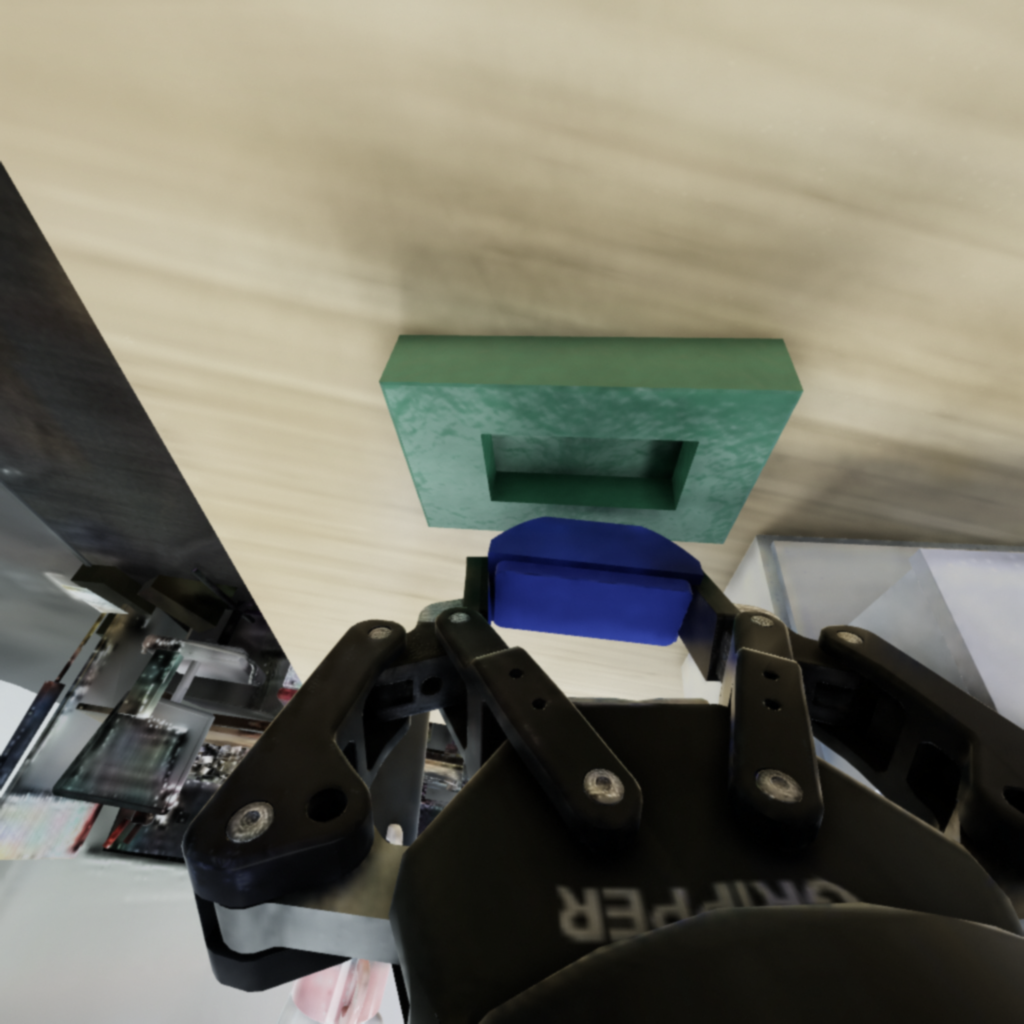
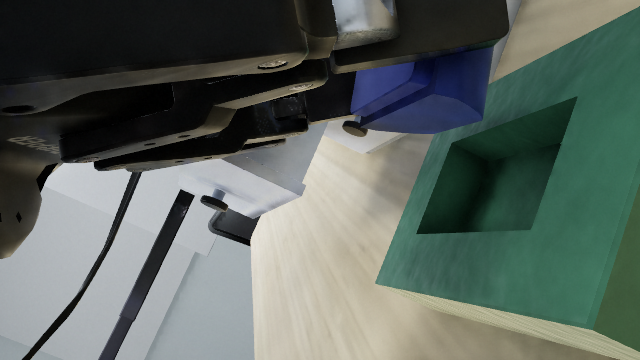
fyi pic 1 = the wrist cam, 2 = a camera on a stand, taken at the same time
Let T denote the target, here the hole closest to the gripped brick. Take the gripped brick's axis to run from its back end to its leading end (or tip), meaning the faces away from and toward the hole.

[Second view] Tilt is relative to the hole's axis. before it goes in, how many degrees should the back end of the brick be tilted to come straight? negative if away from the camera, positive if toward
-4.6°
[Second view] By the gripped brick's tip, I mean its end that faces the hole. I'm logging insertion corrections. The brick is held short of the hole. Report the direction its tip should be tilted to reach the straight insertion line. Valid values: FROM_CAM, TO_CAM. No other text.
TO_CAM
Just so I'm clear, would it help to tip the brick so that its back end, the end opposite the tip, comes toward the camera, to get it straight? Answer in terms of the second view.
No
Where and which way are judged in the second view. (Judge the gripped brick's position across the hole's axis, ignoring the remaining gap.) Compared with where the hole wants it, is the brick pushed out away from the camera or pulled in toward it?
Pushed out
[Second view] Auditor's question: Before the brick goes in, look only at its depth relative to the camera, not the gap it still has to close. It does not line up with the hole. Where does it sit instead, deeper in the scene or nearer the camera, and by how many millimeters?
Deeper in the scene, 12 mm
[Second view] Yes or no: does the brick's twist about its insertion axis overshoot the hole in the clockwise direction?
Yes
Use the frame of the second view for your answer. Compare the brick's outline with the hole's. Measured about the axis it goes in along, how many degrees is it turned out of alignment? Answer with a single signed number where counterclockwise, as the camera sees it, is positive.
-4.6 degrees
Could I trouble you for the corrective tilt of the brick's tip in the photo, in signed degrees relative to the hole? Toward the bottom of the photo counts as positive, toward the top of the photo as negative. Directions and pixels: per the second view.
+13.8°
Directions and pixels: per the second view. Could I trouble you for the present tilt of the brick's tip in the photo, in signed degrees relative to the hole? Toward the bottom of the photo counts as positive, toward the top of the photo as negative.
-13.8°
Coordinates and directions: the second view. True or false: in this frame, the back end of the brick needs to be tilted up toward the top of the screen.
True
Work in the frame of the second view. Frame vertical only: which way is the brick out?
Toward the top
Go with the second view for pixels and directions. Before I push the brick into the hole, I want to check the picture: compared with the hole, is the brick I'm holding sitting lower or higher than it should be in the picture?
higher
